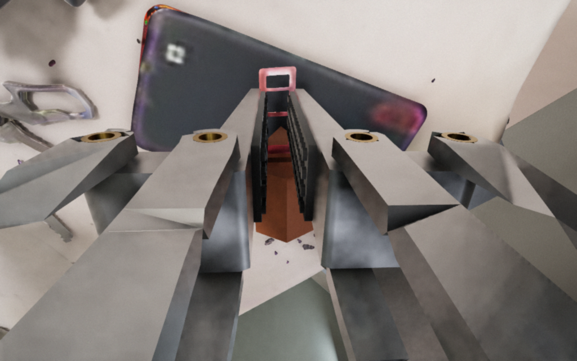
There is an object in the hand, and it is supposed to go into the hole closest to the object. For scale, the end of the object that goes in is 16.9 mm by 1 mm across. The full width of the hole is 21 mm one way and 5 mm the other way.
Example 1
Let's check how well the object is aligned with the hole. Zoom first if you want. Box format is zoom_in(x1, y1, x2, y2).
zoom_in(200, 30, 340, 170)
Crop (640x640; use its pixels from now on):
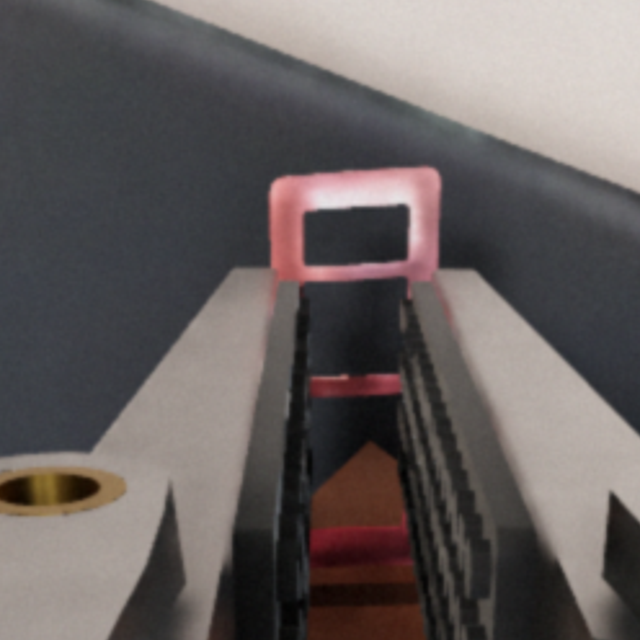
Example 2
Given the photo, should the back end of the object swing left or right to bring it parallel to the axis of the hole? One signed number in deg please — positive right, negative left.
0
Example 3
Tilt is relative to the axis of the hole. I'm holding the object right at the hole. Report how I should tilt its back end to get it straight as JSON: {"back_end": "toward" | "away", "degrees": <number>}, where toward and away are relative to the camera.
{"back_end": "toward", "degrees": 9}
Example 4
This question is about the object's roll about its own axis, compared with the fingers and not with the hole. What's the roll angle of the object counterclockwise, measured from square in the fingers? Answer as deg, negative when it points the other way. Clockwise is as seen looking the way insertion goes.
0
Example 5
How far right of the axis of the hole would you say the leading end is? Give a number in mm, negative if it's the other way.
-3.8
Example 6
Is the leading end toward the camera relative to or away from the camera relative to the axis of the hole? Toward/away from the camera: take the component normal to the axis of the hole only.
away
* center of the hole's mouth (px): (387, 593)
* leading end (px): (351, 567)
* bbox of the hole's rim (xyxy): [288, 580, 489, 608]
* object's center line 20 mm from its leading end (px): (347, 377)
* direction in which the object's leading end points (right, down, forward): [0.00, 0.92, 0.39]
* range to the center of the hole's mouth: 14.0 cm
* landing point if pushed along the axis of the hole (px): (351, 584)
